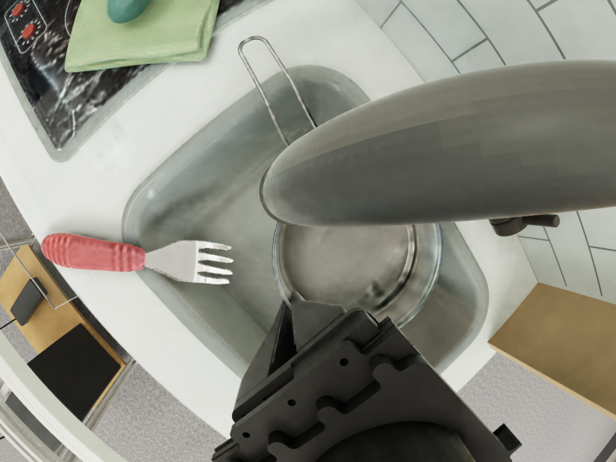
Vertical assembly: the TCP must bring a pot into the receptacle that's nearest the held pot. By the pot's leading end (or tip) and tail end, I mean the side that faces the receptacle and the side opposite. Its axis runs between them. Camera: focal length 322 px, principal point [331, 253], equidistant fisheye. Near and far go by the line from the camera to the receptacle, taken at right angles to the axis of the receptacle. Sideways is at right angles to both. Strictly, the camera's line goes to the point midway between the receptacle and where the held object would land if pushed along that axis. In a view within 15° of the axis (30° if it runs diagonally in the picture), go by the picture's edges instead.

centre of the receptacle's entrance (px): [334, 276]
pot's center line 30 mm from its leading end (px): [370, 255]
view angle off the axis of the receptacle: 18°
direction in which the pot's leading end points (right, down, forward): [-0.30, -0.16, 0.94]
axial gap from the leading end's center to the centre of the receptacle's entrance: 5 mm
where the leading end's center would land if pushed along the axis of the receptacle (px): [348, 246]
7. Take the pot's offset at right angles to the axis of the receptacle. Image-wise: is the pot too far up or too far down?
Too far up
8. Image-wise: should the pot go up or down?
Down
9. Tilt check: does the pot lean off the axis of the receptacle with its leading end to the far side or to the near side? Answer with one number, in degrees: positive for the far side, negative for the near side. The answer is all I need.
-4
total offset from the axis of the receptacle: 20 mm
